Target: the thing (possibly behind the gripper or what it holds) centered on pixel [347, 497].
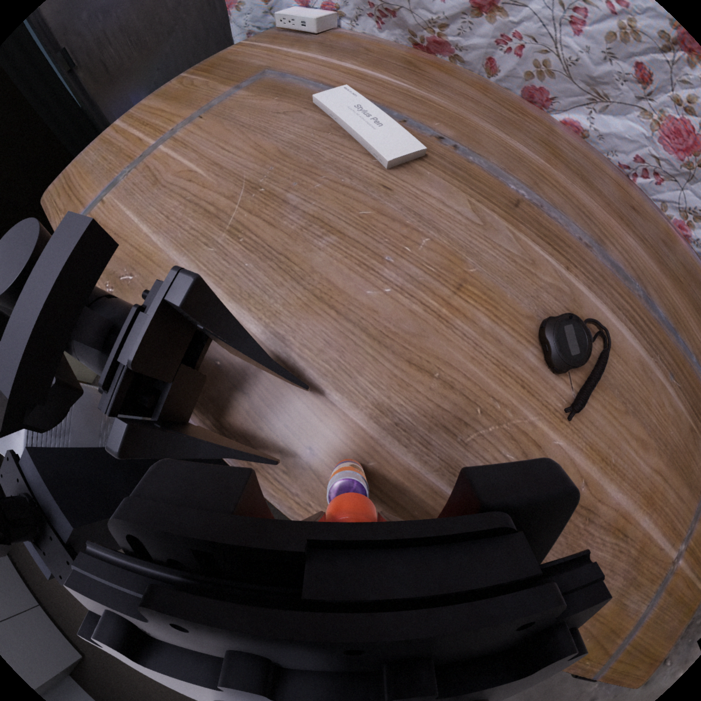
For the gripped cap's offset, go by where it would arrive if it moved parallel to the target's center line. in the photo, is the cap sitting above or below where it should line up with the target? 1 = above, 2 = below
2
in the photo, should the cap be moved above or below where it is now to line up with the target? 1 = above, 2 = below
1
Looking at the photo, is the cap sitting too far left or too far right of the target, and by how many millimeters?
Too far right, 2 mm
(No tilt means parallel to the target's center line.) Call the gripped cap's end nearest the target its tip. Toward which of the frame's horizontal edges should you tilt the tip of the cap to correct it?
Toward the bottom edge
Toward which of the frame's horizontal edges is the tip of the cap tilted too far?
Toward the top edge
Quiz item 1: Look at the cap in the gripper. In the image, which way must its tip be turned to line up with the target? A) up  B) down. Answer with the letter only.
B
